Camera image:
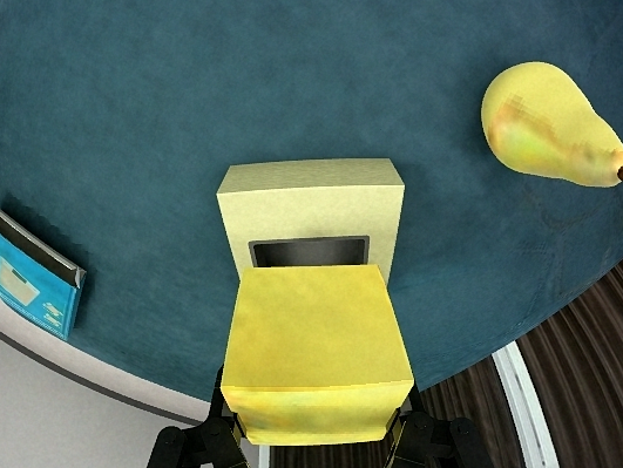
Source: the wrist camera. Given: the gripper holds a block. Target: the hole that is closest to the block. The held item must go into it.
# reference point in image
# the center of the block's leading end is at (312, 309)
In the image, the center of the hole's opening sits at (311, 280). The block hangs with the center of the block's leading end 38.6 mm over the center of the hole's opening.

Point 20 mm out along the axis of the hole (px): (312, 302)
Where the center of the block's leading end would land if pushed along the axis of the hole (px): (311, 264)
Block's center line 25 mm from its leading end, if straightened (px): (313, 346)
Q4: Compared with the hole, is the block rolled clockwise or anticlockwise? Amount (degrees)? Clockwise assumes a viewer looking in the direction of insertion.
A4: 2.2° clockwise
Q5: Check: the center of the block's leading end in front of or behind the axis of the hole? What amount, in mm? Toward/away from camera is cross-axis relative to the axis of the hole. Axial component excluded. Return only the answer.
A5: 15.8 mm in front
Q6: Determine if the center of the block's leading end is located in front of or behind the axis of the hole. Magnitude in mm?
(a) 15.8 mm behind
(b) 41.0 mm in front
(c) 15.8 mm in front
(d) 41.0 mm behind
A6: c
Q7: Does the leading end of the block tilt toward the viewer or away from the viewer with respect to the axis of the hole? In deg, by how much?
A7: 4.3° away
